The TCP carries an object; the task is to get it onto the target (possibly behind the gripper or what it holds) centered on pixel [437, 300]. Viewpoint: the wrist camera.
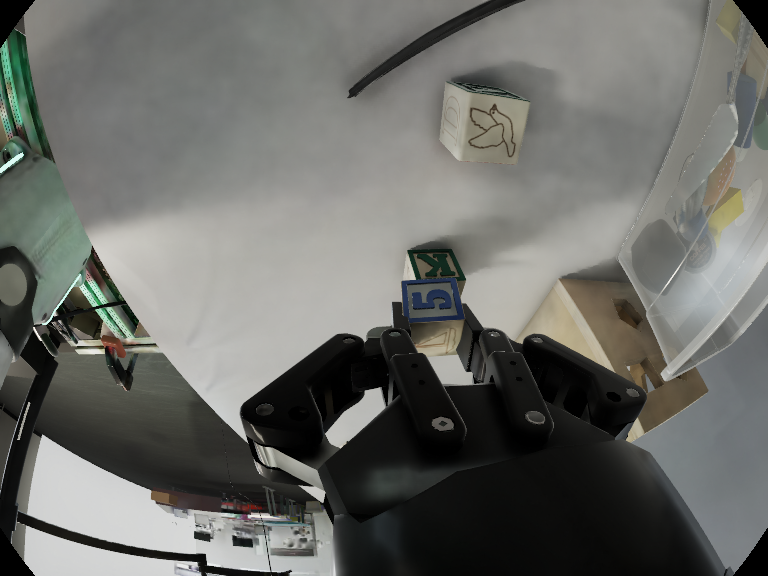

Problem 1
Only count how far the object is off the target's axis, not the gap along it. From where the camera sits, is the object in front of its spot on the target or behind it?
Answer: in front
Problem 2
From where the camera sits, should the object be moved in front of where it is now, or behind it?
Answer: behind
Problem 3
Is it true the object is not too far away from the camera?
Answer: Yes
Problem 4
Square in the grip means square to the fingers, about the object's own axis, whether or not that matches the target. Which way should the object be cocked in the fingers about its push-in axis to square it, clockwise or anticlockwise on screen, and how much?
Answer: clockwise, 6°
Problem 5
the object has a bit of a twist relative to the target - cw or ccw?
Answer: ccw
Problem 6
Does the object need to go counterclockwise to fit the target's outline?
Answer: No
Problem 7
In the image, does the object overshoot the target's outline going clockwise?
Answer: No.
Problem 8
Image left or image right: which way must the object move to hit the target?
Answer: Image right
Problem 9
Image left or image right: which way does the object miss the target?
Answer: Image left
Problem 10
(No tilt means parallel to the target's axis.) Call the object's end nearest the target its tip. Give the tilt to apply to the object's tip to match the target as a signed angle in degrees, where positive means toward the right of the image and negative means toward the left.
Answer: -7°
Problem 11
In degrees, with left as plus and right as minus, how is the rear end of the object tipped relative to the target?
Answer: +7°
